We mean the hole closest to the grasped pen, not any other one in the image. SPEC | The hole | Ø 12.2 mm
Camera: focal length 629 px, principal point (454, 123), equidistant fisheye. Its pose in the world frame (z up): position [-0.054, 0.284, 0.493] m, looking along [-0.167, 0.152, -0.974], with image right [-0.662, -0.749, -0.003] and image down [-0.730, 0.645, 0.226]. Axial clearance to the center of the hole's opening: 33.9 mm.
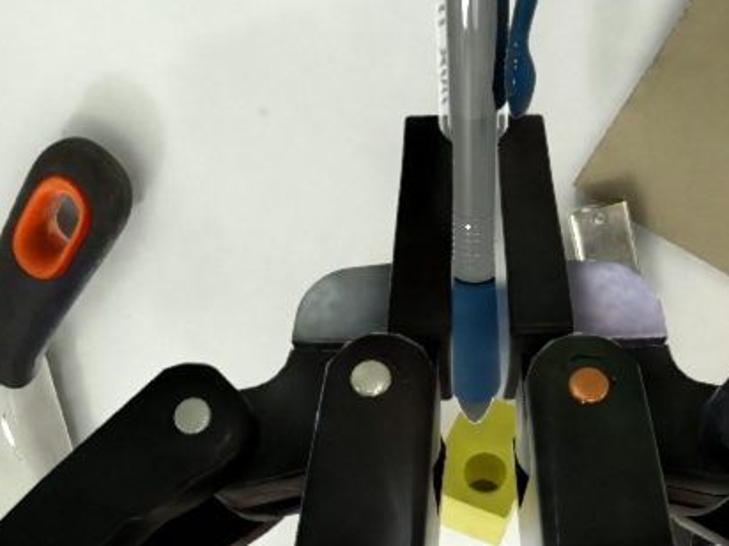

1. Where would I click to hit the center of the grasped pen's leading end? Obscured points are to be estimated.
(474, 416)
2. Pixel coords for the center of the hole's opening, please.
(485, 472)
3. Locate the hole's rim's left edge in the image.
(463, 471)
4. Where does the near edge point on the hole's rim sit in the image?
(483, 492)
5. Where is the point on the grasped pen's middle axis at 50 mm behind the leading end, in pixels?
(475, 278)
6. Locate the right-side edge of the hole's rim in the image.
(507, 473)
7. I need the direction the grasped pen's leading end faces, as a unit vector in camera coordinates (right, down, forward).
[0.02, 0.83, 0.56]
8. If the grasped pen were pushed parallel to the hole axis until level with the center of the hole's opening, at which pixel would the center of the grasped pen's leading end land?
(473, 459)
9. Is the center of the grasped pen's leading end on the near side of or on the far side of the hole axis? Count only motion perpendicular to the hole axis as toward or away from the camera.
Far side
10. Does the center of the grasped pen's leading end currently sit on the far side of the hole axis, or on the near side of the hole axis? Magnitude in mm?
Far side, 3.7 mm
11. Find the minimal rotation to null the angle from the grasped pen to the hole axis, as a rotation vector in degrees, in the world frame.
[-5, -5, 0]
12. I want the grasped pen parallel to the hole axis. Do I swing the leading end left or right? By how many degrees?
Left, 1 deg
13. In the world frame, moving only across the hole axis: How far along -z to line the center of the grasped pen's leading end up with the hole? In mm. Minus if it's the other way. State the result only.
-3.5
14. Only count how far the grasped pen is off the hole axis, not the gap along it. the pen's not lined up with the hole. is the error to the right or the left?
to the left
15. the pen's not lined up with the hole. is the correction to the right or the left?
to the right
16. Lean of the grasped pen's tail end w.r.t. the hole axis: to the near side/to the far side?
Far side
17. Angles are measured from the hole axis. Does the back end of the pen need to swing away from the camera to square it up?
No
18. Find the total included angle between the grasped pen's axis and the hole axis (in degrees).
7 deg
